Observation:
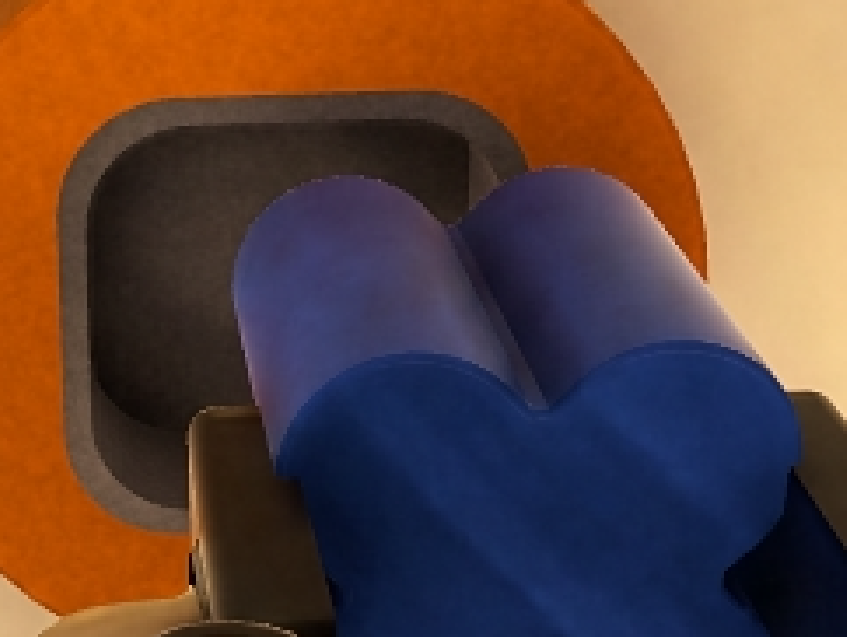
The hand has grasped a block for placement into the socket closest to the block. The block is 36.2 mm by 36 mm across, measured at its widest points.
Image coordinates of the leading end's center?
[443, 370]
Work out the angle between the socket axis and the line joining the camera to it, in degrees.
22
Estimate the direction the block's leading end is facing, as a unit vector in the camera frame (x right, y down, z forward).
[0.00, -0.41, 0.91]
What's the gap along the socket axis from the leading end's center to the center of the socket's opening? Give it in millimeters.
15.0 mm
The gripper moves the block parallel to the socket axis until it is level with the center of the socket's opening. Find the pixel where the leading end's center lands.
[418, 308]
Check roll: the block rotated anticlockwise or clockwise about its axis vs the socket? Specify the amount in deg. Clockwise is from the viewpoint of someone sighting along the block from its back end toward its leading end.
1 degree anticlockwise
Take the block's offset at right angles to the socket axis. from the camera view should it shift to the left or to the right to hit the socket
to the left
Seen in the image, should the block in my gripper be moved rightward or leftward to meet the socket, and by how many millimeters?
Leftward, 11.1 mm
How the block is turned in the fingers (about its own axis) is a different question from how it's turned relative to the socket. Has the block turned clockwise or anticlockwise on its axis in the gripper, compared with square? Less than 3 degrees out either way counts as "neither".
neither
